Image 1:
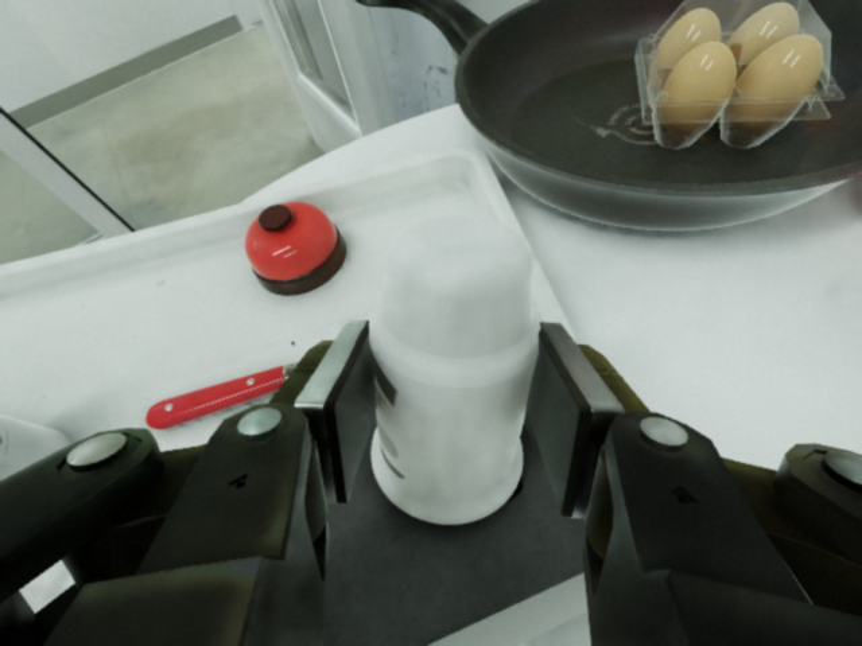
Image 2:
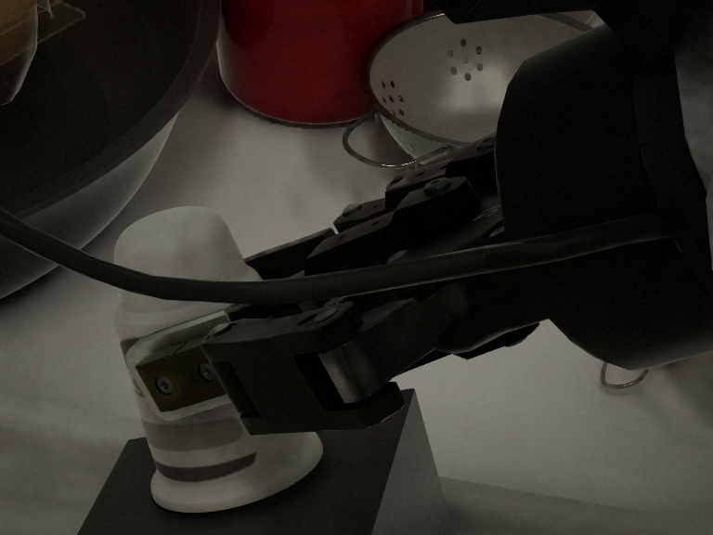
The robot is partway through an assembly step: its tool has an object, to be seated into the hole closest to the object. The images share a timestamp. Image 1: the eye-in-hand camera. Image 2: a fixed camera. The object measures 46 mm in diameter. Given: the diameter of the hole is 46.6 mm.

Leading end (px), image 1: [446, 447]
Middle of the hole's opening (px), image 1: [459, 442]
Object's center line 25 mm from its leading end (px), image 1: [449, 392]
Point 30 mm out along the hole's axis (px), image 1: [464, 375]
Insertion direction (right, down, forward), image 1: [-0.01, 0.80, 0.60]
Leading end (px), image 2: [237, 470]
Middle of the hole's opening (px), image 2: [236, 471]
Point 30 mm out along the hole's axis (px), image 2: [205, 369]
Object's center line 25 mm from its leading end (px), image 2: [212, 384]
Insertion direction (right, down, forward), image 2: [0.25, 0.91, 0.32]
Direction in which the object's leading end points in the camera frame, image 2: [0.24, 0.91, 0.32]
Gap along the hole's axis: 2.6 mm
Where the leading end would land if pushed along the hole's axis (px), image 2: [240, 479]
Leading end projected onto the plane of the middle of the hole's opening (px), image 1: [446, 452]
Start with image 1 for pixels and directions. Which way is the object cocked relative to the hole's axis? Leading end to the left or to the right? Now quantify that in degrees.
0°
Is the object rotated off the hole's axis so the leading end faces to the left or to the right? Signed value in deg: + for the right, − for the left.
0
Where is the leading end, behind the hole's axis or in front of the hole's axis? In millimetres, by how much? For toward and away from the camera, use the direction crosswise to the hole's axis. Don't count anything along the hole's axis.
4.3 mm in front
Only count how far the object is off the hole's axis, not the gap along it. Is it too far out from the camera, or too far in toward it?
Too far in toward the camera, 4.3 mm.
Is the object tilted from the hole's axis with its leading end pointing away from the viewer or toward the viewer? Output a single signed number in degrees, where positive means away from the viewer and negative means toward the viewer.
0
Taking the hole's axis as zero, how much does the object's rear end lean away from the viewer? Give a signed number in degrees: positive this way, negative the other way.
0
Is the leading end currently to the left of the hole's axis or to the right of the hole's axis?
Left
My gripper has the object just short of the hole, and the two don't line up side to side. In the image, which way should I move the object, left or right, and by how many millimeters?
Right, 3.8 mm
